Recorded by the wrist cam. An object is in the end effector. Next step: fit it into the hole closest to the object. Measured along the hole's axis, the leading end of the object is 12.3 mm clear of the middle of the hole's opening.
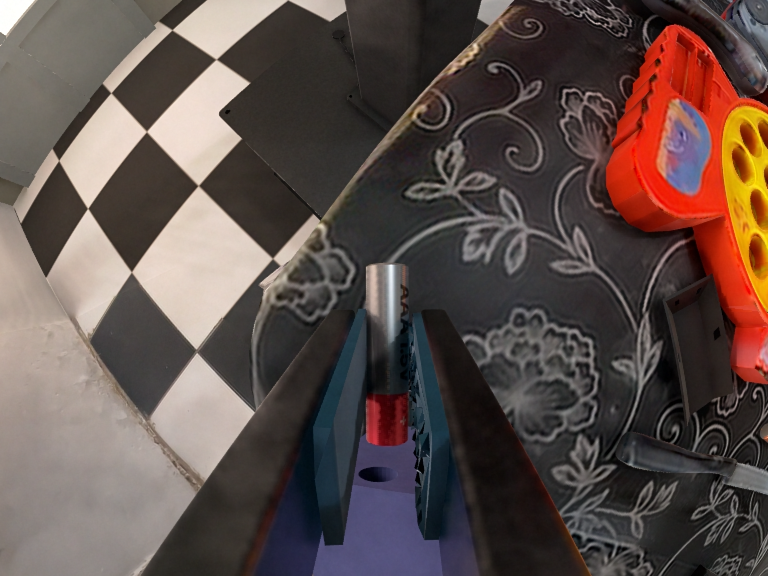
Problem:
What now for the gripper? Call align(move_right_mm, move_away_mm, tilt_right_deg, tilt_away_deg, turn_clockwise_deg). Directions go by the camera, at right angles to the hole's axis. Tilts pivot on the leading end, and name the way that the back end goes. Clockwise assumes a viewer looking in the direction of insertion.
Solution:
align(-2.3, 9.0, 1, 0, 0)
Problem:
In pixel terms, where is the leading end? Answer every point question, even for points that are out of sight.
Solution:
(387, 444)
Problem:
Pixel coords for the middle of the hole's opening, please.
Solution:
(378, 474)
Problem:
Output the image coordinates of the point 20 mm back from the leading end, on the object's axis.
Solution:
(387, 365)
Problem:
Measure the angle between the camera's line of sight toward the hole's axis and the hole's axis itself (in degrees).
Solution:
66
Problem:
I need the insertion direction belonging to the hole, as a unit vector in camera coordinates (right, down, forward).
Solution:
[-0.01, 1.00, -0.08]
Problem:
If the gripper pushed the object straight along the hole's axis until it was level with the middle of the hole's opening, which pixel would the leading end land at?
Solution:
(386, 488)
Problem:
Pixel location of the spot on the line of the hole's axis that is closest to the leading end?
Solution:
(378, 433)
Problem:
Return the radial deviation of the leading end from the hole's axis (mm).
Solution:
9
